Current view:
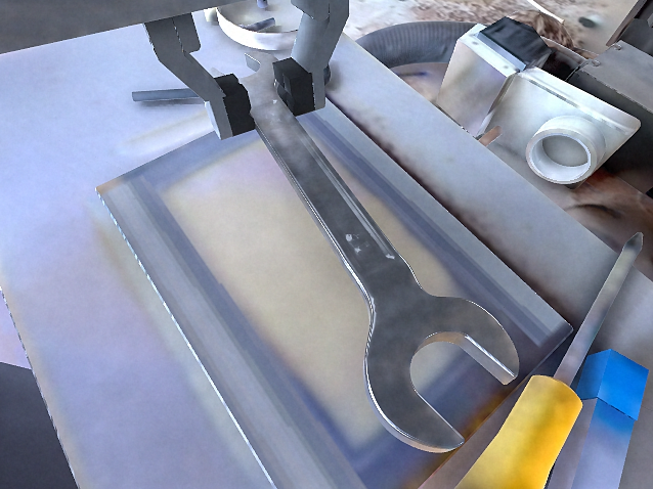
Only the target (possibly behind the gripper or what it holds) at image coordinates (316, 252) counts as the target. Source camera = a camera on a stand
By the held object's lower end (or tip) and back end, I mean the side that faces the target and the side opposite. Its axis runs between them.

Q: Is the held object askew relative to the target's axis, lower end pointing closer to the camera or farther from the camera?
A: Closer
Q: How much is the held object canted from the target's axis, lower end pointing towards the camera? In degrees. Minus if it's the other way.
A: 8
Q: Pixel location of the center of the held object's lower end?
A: [311, 187]
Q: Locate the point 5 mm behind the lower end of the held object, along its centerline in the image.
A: [311, 177]
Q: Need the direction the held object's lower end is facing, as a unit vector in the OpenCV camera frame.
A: [0.02, 0.58, 0.81]
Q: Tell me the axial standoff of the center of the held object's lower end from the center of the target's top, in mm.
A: 51
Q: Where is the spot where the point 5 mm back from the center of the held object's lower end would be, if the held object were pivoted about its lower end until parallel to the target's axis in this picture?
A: [311, 178]
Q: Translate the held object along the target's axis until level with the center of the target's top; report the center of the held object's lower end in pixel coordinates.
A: [312, 251]
